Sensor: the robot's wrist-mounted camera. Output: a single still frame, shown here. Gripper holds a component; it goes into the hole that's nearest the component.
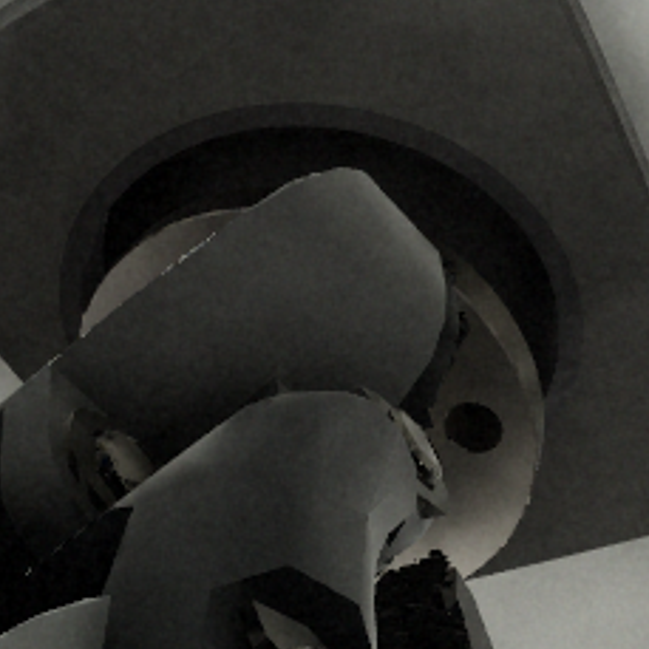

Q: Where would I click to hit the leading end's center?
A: (309, 402)
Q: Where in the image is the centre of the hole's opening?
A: (315, 340)
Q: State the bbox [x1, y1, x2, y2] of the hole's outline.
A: [81, 126, 557, 500]
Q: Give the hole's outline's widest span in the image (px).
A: 483
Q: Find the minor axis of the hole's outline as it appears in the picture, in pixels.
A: 368
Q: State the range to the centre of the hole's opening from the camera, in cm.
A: 13.8 cm
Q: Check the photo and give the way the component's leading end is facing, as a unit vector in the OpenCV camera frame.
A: [0.29, -0.58, 0.76]
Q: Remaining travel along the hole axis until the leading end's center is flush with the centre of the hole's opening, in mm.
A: 10.8 mm
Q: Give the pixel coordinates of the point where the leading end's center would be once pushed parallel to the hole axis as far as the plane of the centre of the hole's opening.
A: (320, 344)
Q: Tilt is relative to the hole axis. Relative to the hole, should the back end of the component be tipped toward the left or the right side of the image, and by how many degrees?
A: Toward the right side, 11 degrees
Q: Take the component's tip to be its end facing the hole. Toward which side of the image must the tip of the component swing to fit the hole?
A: Left
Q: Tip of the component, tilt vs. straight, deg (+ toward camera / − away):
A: -6°
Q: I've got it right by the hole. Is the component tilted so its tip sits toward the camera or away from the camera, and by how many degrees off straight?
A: Tip away from the camera, 6°
